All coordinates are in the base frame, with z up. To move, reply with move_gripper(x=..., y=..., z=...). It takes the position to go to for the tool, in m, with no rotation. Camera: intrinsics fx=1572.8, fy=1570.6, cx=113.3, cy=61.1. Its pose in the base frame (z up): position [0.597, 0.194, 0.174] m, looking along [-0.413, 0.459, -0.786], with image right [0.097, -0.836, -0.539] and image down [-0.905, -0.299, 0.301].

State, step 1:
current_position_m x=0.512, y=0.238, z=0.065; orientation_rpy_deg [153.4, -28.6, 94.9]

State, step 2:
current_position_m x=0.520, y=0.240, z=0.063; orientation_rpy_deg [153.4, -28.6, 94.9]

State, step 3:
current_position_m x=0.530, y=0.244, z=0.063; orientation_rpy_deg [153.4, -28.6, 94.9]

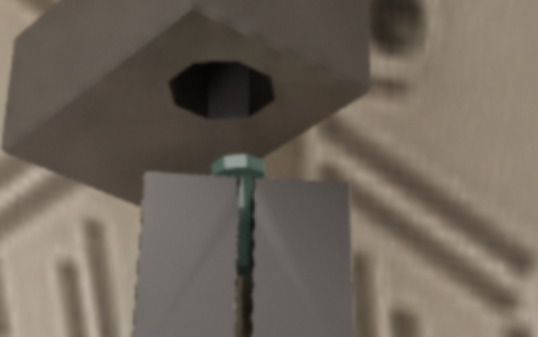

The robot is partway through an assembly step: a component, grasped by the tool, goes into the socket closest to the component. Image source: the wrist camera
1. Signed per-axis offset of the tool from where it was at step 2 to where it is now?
x=0.010, y=0.004, z=0.000

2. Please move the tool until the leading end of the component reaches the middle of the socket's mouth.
move_gripper(x=0.534, y=0.249, z=0.059)

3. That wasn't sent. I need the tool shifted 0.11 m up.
move_gripper(x=0.530, y=0.244, z=0.173)
